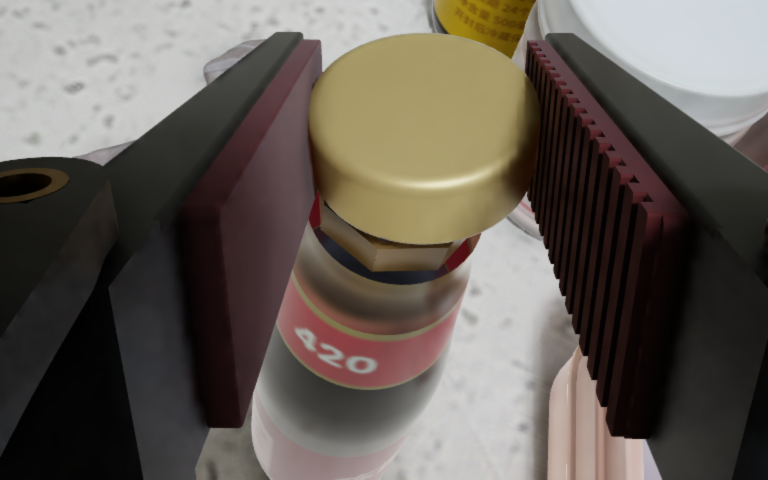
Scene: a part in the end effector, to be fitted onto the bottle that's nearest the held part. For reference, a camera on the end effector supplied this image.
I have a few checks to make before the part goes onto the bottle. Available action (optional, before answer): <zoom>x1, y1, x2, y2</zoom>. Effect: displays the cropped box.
<zoom>240, 0, 570, 330</zoom>
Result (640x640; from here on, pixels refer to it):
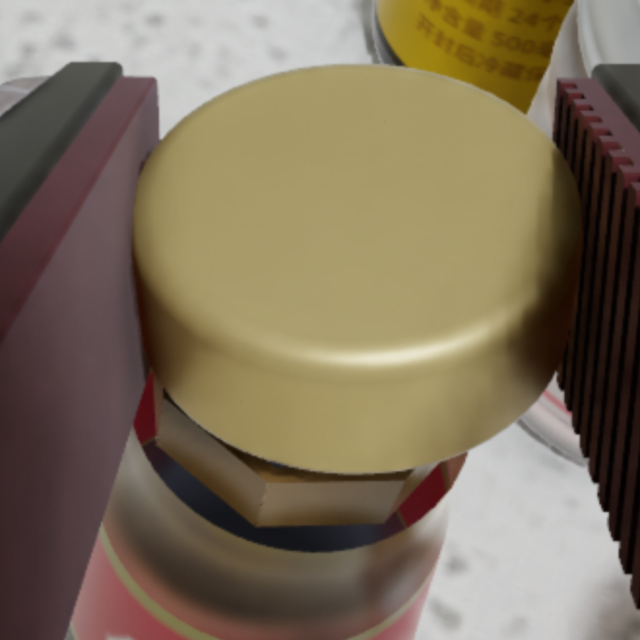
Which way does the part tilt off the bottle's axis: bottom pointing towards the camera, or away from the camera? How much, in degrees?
towards, 9 degrees
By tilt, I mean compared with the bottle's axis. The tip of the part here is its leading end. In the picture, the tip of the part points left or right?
right
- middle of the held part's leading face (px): (353, 310)
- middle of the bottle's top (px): (320, 337)
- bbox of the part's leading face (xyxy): [140, 172, 566, 477]
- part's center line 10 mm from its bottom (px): (355, 214)
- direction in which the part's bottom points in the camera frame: [0.02, 0.63, 0.78]
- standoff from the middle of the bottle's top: 4.8 mm
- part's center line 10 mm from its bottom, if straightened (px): (378, 236)
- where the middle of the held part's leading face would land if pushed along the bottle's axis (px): (342, 342)
